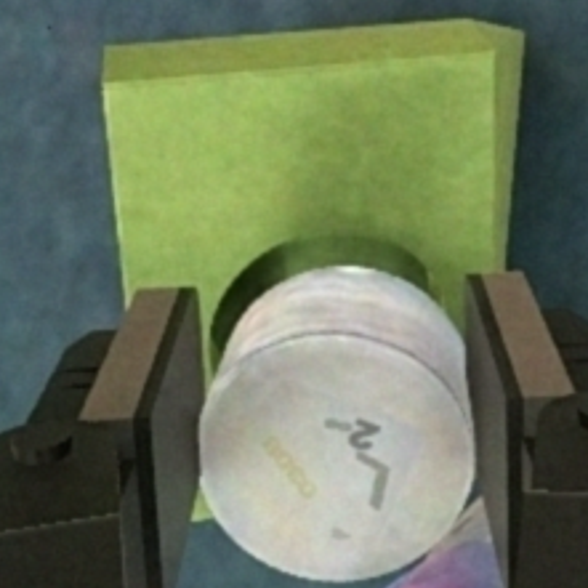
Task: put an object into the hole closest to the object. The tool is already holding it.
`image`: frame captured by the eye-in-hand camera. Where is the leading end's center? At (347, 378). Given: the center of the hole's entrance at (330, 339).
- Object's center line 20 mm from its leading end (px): (335, 456)
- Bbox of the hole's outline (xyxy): [209, 230, 446, 441]
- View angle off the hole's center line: 31°
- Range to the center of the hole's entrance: 18.7 cm
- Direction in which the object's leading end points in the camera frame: [0.00, -0.24, 0.97]
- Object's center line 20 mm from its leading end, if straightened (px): (373, 469)
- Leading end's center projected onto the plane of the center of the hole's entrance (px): (332, 328)
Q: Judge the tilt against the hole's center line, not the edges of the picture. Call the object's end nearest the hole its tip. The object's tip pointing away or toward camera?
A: away
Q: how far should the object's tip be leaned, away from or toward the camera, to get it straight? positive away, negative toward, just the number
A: -9°
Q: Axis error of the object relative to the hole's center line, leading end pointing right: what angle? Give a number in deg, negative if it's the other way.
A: 11
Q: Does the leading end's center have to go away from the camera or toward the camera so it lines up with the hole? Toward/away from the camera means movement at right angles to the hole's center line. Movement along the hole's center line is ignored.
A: Away
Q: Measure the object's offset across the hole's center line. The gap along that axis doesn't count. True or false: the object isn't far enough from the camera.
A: True
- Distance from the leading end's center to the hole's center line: 2 mm
